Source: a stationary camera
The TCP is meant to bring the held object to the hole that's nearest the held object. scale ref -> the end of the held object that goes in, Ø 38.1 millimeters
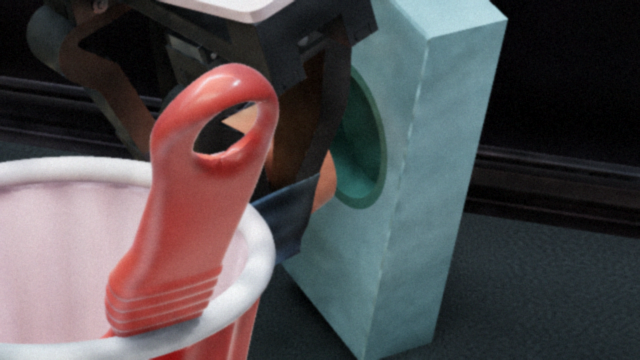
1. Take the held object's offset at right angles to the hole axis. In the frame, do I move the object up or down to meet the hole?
up
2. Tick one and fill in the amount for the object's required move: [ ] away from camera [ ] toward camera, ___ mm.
Toward camera, 6.3 mm
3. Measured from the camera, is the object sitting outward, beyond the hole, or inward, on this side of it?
Outward
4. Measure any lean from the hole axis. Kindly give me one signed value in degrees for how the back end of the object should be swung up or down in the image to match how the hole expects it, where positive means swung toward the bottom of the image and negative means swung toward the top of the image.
-13.6°
